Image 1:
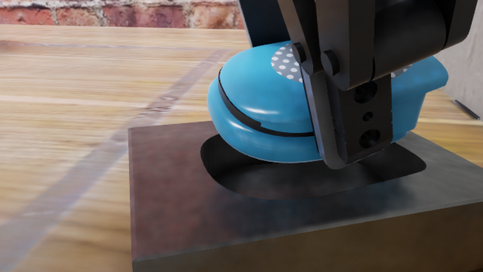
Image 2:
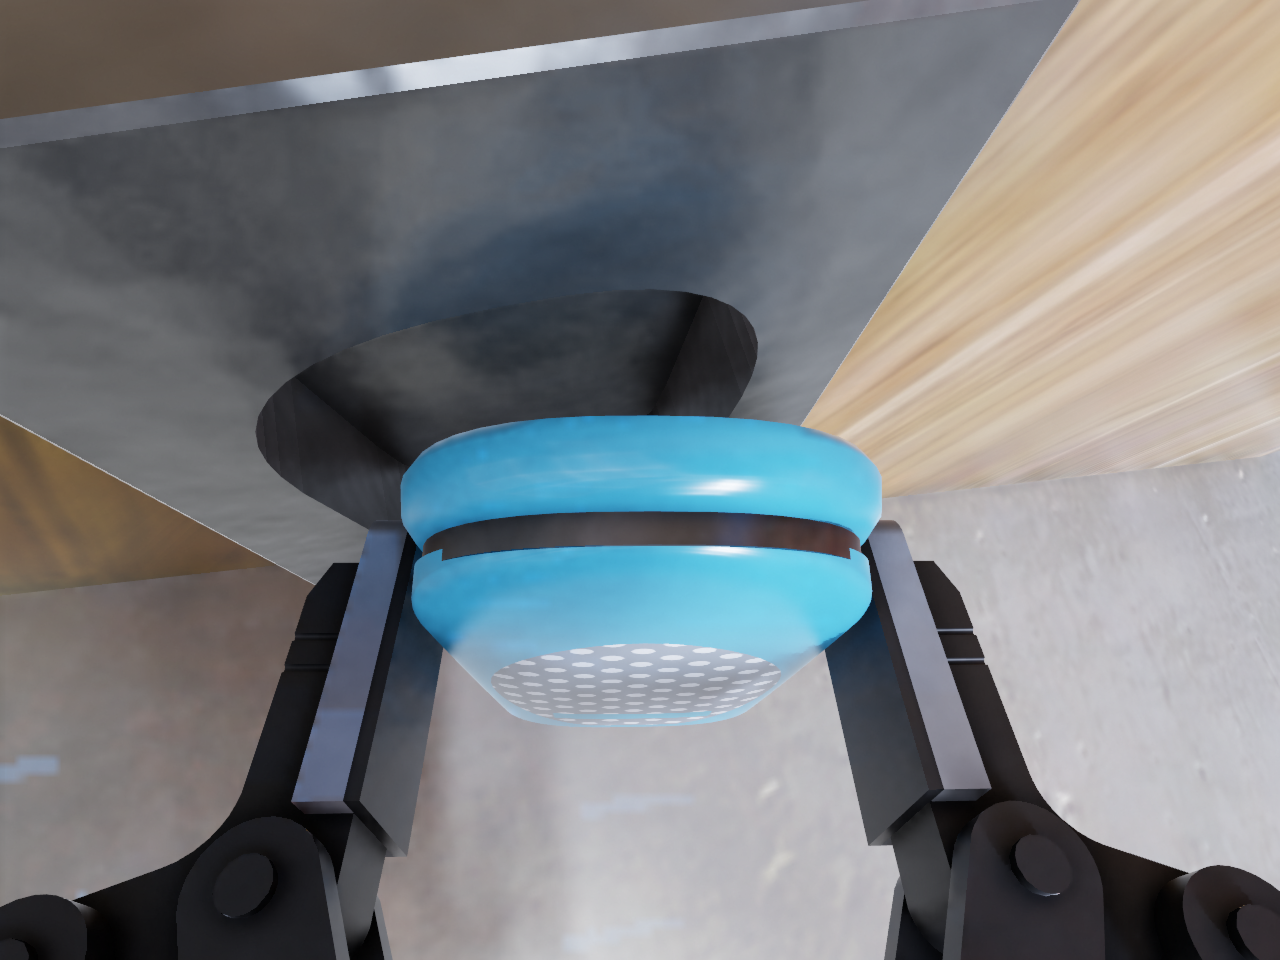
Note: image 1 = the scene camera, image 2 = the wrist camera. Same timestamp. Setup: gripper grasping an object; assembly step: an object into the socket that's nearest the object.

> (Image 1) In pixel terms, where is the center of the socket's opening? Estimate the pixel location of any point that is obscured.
(305, 152)
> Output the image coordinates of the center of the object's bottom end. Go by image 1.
(303, 115)
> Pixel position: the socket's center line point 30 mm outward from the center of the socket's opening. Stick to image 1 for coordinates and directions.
(311, 71)
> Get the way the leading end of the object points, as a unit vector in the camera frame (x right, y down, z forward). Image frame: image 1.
[-0.09, 0.82, 0.57]
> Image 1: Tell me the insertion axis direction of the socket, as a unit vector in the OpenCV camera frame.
[-0.01, 0.93, 0.37]
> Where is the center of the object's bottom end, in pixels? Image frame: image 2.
(635, 513)
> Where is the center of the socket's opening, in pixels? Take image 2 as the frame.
(535, 460)
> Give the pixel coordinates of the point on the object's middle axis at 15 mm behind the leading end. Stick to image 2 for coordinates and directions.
(636, 617)
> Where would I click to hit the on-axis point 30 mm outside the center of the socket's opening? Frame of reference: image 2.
(584, 670)
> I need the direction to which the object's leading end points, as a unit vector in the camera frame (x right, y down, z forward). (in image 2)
[-0.01, -0.95, 0.32]
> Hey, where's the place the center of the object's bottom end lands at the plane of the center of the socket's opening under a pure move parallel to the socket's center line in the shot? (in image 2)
(618, 452)
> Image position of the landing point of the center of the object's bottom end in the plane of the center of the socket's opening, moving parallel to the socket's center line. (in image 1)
(302, 139)
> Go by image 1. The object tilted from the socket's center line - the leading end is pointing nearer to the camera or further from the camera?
Further
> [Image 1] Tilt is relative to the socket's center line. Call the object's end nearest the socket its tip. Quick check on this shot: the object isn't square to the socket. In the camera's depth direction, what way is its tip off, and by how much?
Away from the camera, 12°
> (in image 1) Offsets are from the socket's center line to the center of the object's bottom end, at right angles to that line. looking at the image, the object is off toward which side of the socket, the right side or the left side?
the left side
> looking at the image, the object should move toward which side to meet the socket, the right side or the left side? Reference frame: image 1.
the right side
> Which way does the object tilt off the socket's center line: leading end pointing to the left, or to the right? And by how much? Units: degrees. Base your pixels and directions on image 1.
7° left
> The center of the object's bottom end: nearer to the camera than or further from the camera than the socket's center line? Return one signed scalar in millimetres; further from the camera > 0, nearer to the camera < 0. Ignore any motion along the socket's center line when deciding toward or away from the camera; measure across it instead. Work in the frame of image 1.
13
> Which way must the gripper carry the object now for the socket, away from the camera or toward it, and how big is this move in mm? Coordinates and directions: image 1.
Toward the camera, 13 mm.
